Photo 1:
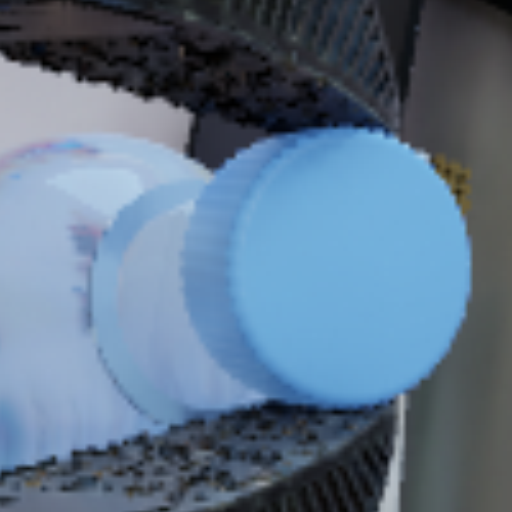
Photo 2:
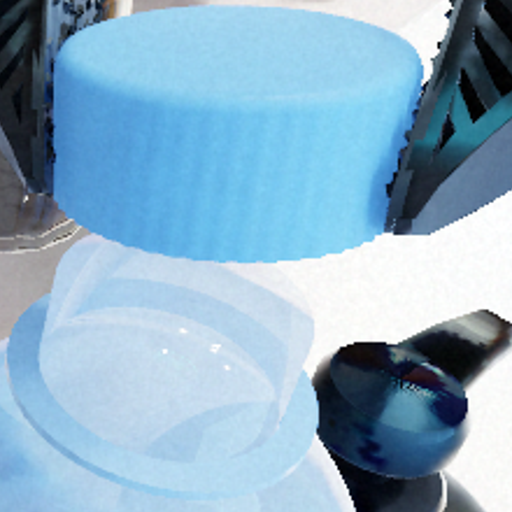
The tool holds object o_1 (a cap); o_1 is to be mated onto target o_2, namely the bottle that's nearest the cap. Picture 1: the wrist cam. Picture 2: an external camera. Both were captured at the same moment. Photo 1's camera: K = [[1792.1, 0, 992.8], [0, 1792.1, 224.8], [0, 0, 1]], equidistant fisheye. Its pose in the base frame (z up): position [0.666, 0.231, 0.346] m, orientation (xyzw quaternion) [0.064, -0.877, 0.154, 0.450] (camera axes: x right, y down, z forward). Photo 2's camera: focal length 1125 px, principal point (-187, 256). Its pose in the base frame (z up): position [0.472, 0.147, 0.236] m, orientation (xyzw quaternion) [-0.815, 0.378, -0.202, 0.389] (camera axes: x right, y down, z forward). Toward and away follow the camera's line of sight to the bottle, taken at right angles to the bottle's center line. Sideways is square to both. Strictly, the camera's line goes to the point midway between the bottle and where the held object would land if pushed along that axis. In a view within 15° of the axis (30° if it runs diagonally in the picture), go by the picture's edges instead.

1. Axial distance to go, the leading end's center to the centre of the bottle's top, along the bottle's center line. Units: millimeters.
12.9 mm
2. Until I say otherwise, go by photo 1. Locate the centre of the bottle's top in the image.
(246, 291)
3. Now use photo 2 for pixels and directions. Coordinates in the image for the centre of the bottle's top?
(182, 298)
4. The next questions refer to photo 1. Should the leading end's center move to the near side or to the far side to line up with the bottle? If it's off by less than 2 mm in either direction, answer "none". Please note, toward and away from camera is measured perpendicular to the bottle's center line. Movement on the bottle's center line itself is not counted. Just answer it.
none
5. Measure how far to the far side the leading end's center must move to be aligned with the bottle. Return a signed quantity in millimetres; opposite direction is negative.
0.3
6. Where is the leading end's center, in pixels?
(301, 268)
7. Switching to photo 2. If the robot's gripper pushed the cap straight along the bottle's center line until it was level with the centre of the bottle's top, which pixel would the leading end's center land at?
(185, 297)
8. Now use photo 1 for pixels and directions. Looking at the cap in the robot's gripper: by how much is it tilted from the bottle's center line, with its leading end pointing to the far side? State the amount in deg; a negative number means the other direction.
11
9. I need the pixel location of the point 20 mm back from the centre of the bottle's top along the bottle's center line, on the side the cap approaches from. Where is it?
(339, 257)
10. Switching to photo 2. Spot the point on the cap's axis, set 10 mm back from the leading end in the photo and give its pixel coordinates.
(228, 87)
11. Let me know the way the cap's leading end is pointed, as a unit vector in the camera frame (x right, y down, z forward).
[0.08, 0.90, 0.43]
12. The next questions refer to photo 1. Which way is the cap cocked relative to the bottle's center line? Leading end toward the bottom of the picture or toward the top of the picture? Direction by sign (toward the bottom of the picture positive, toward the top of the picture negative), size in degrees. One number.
-8
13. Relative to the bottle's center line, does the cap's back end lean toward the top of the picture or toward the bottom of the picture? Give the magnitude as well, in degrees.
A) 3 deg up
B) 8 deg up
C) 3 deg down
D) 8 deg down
D
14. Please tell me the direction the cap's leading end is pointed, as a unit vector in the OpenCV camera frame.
[-0.74, 0.02, 0.67]
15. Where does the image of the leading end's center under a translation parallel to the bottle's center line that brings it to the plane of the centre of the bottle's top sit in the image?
(244, 289)
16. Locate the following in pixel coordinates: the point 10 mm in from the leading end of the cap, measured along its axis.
(340, 267)
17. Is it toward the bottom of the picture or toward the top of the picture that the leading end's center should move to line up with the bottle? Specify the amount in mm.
0.3 mm down
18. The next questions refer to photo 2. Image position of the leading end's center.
(219, 190)
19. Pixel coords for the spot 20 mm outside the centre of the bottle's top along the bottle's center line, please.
(236, 126)
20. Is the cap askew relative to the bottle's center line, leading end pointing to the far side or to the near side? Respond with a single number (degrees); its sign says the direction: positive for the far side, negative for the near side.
-8
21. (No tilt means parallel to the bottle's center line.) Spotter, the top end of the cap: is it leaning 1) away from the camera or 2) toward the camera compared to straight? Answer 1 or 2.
1
